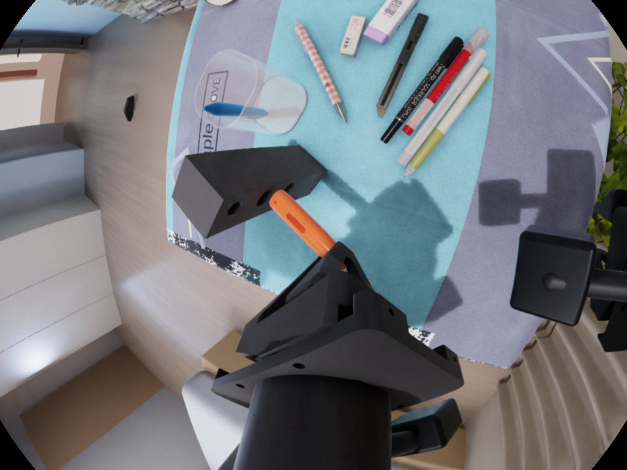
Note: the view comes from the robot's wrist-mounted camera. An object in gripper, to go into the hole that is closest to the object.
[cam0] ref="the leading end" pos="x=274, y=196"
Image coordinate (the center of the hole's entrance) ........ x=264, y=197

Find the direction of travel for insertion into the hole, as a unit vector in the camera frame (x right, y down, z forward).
[-0.70, -0.70, 0.10]
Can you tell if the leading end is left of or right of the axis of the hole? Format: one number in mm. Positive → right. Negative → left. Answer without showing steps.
+6
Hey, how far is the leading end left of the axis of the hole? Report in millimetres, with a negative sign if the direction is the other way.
-6
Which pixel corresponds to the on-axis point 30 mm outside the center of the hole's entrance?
x=291, y=225
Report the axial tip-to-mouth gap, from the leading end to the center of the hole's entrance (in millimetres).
6 mm
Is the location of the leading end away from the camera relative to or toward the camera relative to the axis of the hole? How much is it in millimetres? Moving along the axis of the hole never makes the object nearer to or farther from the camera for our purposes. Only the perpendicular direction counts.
Unclear from this view: probably between 11 mm toward and 1 mm toward. A closer look or another angle would help.
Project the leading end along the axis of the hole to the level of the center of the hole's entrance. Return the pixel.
x=269, y=190
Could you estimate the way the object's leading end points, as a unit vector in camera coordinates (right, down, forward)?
[-0.70, -0.69, 0.18]
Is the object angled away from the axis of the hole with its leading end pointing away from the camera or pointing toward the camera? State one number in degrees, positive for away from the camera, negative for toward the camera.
+4.6
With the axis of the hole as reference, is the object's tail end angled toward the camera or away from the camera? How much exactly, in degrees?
Toward, 4.6 degrees
